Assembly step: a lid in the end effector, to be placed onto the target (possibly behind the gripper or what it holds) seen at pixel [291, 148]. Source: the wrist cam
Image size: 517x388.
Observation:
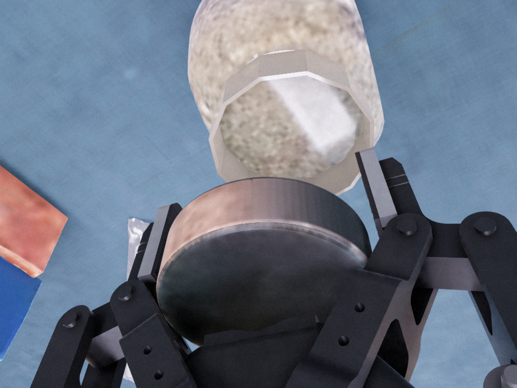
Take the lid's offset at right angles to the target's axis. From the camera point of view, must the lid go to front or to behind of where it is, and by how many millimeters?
To front, 18.9 mm
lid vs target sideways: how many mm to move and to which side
9.0 mm, right
